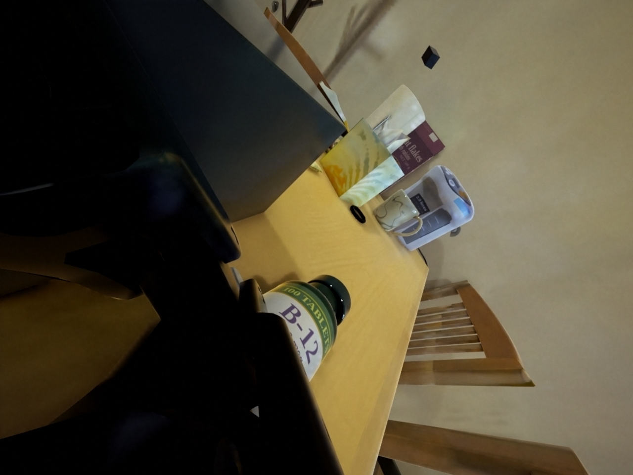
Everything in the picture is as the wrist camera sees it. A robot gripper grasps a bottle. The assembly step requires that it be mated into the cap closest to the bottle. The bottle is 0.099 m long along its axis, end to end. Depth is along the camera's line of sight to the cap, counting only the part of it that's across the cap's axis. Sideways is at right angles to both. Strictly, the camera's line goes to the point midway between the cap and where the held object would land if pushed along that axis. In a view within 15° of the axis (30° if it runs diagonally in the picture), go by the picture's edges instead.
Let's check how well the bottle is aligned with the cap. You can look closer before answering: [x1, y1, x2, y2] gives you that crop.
[250, 260, 350, 360]
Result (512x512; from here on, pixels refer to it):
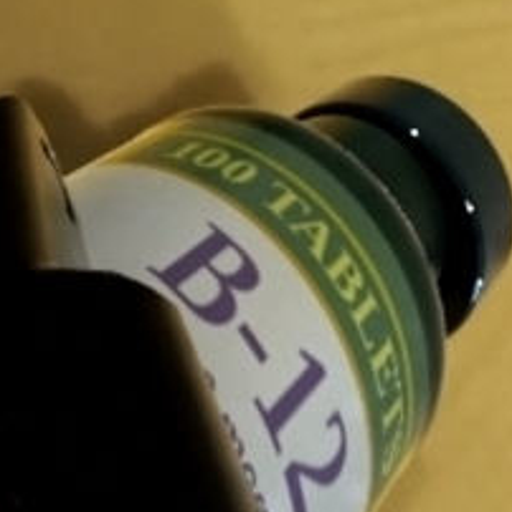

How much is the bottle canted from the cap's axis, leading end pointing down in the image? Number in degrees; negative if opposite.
-1
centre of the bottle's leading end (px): x=350, y=215
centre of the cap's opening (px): x=358, y=231
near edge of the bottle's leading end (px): x=414, y=156
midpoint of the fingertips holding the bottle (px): x=51, y=465
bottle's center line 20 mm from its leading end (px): x=278, y=281
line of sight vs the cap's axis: 39 degrees
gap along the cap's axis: 1.1 mm
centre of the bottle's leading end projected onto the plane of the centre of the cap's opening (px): x=353, y=211
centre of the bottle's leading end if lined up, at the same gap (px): x=354, y=234
